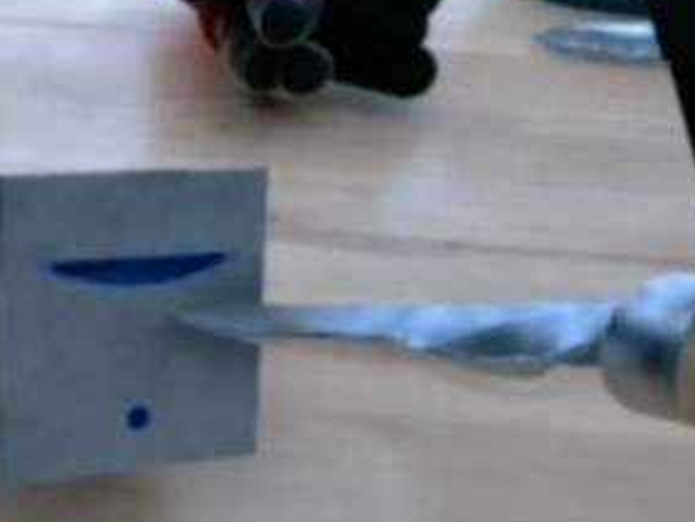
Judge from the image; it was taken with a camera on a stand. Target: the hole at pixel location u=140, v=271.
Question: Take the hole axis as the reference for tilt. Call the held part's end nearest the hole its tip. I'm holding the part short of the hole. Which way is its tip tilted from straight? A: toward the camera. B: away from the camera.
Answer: A
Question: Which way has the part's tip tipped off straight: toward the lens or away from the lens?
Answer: Toward the lens, by 7°.
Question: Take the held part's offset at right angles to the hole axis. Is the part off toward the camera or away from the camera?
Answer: away from the camera
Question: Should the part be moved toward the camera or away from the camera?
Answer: toward the camera
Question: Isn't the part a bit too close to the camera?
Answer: No
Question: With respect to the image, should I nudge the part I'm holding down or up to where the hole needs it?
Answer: up
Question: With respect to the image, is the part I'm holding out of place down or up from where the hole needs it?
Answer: down
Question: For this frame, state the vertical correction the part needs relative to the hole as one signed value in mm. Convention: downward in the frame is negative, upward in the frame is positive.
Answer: +4.5 mm
